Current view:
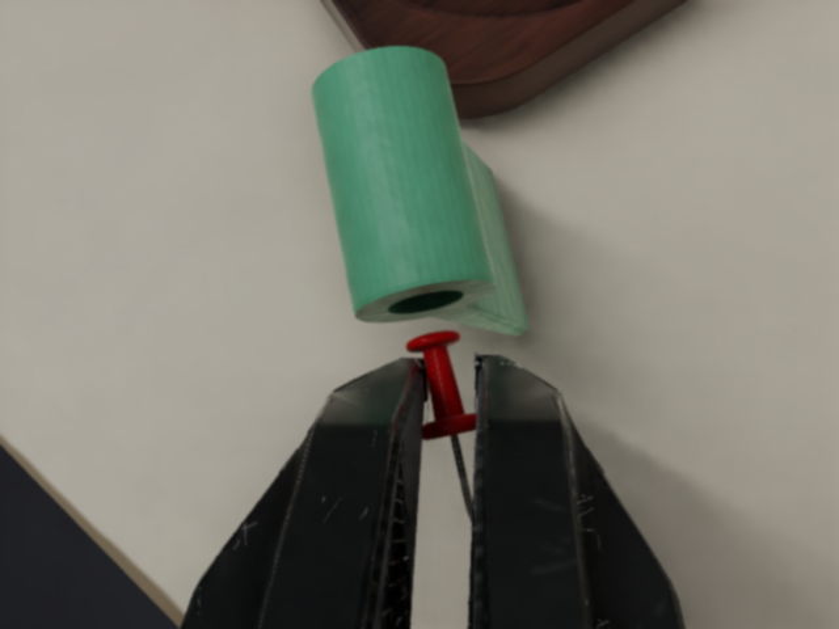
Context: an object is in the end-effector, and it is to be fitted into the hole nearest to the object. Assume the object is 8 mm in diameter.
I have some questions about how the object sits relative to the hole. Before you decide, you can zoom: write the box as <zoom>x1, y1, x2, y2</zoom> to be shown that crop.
<zoom>230, 140, 580, 490</zoom>
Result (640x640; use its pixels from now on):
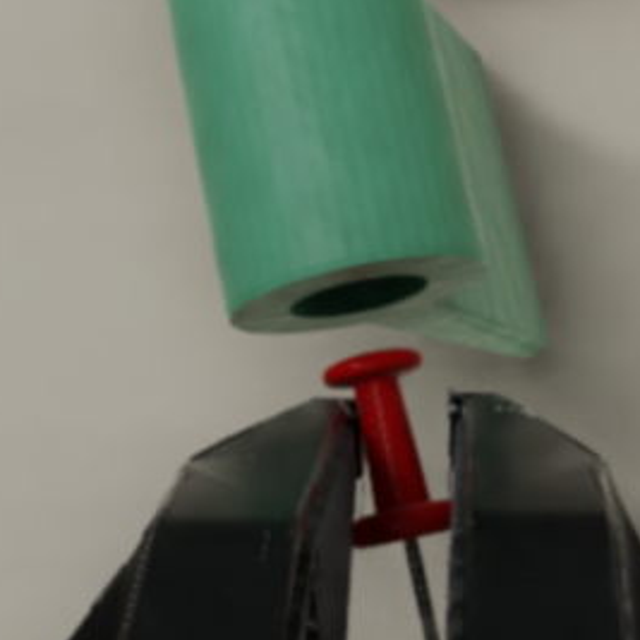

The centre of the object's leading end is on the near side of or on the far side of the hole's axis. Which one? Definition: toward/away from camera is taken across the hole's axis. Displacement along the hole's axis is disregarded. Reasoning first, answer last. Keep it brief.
Leading end at x=369, y=353, hole at x=358, y=297
Gap along the axis ≈ 3.4 mm
Pushed straight in, it lands at x=359, y=304
Its miss has a component of 7.5 px to the far side
Scale that way ≈ 3.23 px/mm
Offset = 7.5 / 3.23 = 2.3 mm
=> Far side

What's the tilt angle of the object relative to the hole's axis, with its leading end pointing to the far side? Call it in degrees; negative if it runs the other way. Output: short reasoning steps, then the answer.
Leading end at x=369, y=353
10 mm back along its center line: x=401, y=497
If it were straight, that would be at x=400, y=497
The difference has a component of 0.8 px to the far side
At about 1.28 px/mm, that's 0.8 / 1.28 = 0.6 mm
Its back end leans asin(0.6 / 10) = 3° that way, so its leading end points to the near side
=> -3

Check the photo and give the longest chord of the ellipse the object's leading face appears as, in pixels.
103 px

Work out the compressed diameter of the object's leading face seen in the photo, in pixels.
12 px

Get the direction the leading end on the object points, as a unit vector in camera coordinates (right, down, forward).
[-0.21, -0.97, 0.15]
